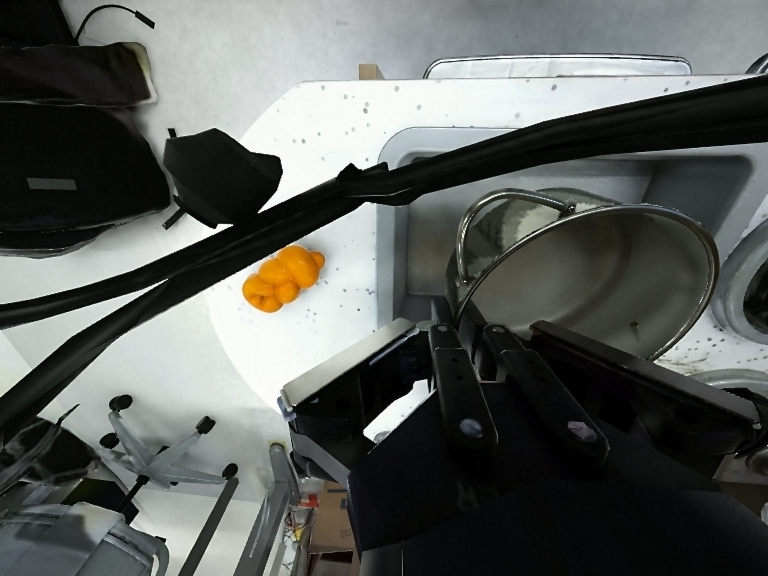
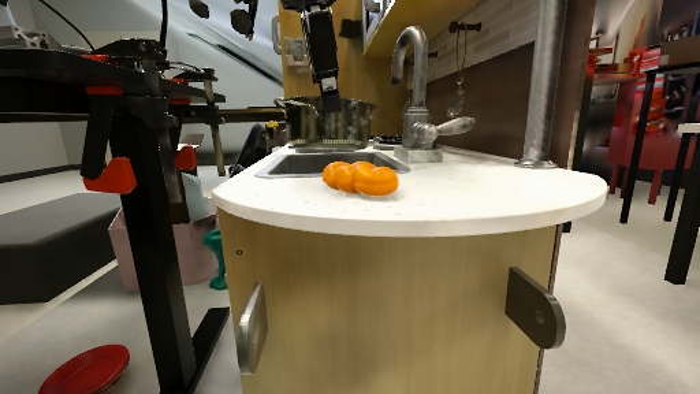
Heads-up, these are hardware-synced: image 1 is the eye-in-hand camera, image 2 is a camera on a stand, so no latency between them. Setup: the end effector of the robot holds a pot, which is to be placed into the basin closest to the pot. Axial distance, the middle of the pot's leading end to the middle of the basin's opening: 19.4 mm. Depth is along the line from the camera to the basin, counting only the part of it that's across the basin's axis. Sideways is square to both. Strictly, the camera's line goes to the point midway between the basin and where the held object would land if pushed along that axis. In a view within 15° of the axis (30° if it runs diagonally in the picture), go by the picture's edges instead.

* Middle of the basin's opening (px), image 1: (538, 266)
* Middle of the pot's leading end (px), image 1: (524, 268)
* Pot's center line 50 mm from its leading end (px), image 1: (562, 312)
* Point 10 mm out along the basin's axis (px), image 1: (543, 271)
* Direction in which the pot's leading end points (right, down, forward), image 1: [-0.02, -0.55, 0.83]
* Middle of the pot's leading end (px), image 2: (327, 148)
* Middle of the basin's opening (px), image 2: (332, 160)
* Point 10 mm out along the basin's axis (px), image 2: (332, 154)
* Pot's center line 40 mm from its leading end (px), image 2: (328, 120)
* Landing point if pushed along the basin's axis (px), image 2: (328, 162)
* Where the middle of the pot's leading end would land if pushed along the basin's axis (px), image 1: (516, 257)

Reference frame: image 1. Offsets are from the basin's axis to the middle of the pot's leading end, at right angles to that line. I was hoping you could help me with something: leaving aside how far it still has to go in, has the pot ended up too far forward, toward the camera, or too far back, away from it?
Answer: forward

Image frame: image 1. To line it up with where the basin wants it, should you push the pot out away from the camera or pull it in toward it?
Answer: Push out

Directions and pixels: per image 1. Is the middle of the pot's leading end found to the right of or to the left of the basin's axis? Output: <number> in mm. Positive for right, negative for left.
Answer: -8.2

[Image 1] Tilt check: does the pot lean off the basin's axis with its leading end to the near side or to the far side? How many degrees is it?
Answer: Near side, 7.5°

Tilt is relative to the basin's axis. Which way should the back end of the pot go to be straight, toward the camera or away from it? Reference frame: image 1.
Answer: Toward the camera, by 7.5°.
